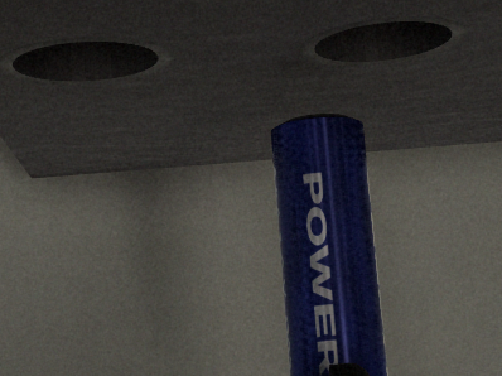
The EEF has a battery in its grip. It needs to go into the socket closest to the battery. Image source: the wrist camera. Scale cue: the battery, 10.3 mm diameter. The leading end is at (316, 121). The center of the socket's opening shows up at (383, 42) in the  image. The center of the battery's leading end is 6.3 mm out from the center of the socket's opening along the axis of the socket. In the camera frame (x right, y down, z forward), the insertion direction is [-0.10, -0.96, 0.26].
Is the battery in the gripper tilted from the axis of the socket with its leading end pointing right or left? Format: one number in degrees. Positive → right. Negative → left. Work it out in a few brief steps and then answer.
Leading end at (316, 121)
20 mm back along its center line: (332, 303)
If it were straight, that would be at (334, 303)
The difference has a component of 2.1 px left
At about 9.37 px/mm, that's 2.1 / 9.37 = 0.2 mm
Its rear end leans asin(0.2 / 20) = 1° that way, so its leading end points right
Final answer: 1
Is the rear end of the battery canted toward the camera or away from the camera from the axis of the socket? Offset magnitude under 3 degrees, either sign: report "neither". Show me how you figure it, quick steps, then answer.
If it were straight, the battery would be seen about 78° from end-on
It's seen about 77° from end-on
Its rear end leans 78 - 77 = 1° toward the camera, so its leading end points away from the camera
Final answer: neither
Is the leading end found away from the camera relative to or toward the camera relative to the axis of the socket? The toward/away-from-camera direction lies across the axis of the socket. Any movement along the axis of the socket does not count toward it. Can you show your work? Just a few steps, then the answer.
Leading end at (316, 121), socket at (383, 42)
Gap along the axis ≈ 6.3 mm
Pushed straight in, it lands at (310, 67)
Its miss has a component of 16.4 px away from the camera
Scale that way ≈ 2.4 px/mm
Offset = 16.4 / 2.4 = 6.8 mm
Final answer: away
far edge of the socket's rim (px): (383, 60)
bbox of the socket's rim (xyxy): [314, 21, 452, 61]
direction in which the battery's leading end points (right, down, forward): [-0.09, -0.96, 0.27]
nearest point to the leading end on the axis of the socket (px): (389, 99)
